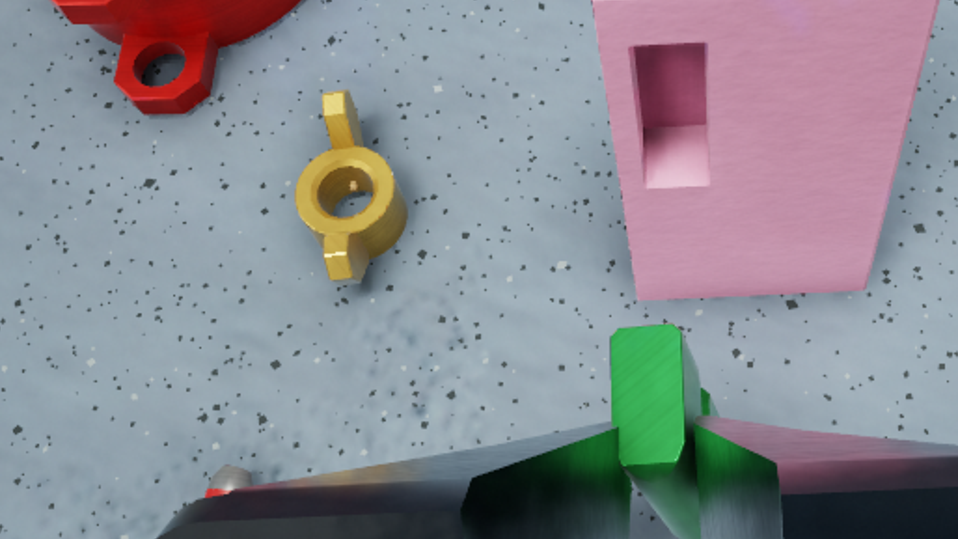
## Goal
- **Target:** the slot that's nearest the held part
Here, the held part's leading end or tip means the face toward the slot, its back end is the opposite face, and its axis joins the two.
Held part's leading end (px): [671, 376]
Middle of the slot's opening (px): [672, 122]
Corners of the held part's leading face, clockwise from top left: [608, 327], [680, 321], [722, 416], [663, 420]
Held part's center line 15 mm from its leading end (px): [675, 474]
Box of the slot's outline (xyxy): [627, 41, 710, 188]
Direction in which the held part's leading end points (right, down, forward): [-0.03, -0.89, 0.46]
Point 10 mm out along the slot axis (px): [675, 176]
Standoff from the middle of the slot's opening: 43.3 mm
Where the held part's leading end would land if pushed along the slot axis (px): [661, 126]
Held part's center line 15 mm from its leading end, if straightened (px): [675, 474]
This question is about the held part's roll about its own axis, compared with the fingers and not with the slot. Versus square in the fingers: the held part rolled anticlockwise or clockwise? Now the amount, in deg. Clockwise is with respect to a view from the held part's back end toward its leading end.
Anticlockwise, 6°
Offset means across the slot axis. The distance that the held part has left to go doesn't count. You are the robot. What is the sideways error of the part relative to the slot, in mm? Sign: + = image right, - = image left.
-1.9 mm
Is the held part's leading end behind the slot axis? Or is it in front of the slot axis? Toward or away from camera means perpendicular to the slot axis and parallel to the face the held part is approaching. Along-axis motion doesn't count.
Behind
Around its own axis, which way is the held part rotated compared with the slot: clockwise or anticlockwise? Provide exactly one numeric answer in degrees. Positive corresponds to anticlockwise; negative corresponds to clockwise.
+7
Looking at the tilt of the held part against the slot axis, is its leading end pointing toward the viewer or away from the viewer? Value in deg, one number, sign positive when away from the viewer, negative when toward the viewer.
0
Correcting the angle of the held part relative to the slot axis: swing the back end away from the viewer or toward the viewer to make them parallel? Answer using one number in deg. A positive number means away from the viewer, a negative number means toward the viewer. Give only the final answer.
0
